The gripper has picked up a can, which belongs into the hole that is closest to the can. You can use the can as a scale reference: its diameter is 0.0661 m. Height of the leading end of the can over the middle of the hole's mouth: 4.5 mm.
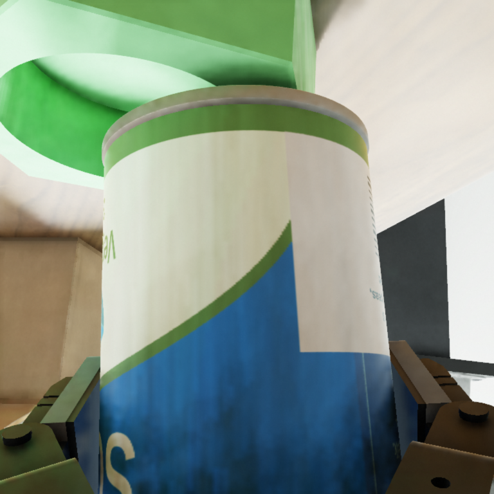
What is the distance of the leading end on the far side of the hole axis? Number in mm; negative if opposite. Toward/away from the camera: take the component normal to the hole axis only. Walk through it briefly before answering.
Leading end at (235, 153), hole at (130, 132)
Gap along the axis ≈ 4.5 mm
Pushed straight in, it lands at (237, 137)
Its miss has a component of 9.0 px nearer to the camera
Scale that way ≈ 1.81 px/mm
Offset = 9.0 / 1.81 = 5.0 mm
Answer: -5.0
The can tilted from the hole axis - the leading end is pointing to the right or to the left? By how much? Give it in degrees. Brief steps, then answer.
Leading end at (235, 153)
50 mm back along its center line: (245, 352)
If it were straight, that would be at (220, 351)
The difference has a component of 25.3 px to the right
At about 4.31 px/mm, that's 25.3 / 4.31 = 5.9 mm
Its rear end leans asin(5.9 / 50) = 7° that way, so its leading end points to the left
Answer: Left, 7°
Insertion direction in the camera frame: [0.07, -0.95, 0.29]
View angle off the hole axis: 63°
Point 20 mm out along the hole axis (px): (120, 204)
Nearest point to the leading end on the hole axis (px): (128, 148)
